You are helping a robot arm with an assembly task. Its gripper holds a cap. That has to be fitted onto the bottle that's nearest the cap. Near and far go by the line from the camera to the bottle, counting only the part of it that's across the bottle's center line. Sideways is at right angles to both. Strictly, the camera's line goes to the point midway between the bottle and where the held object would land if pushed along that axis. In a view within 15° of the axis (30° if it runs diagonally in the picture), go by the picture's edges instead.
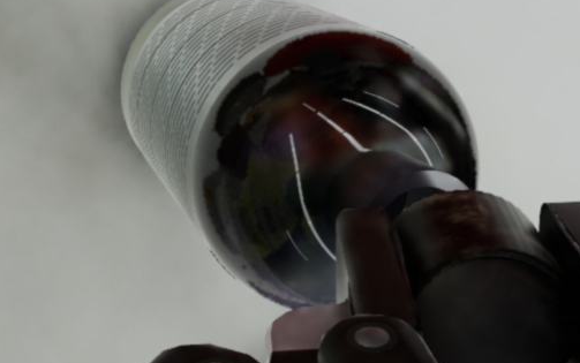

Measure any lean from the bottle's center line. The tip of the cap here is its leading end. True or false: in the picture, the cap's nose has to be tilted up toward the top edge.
False
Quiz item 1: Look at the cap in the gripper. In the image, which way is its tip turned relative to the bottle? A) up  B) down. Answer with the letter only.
A
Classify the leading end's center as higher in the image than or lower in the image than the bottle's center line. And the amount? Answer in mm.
0.5 mm lower
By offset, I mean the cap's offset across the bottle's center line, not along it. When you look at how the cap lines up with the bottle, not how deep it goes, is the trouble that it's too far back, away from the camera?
Yes
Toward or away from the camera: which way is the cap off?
Away from the camera
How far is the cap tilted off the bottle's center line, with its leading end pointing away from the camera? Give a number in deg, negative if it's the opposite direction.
7
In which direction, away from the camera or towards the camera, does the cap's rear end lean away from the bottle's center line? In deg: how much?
7° towards
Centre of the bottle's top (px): (420, 234)
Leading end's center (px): (457, 265)
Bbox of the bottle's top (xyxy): [359, 170, 481, 296]
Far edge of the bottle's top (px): (466, 268)
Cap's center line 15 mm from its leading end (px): (478, 316)
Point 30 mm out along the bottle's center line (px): (512, 303)
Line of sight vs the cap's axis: 31°
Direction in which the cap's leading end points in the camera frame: [-0.03, -0.35, 0.94]
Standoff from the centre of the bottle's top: 11.5 mm
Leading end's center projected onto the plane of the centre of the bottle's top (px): (425, 241)
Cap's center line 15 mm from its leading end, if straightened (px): (504, 302)
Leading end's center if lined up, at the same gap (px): (452, 257)
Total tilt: 16°
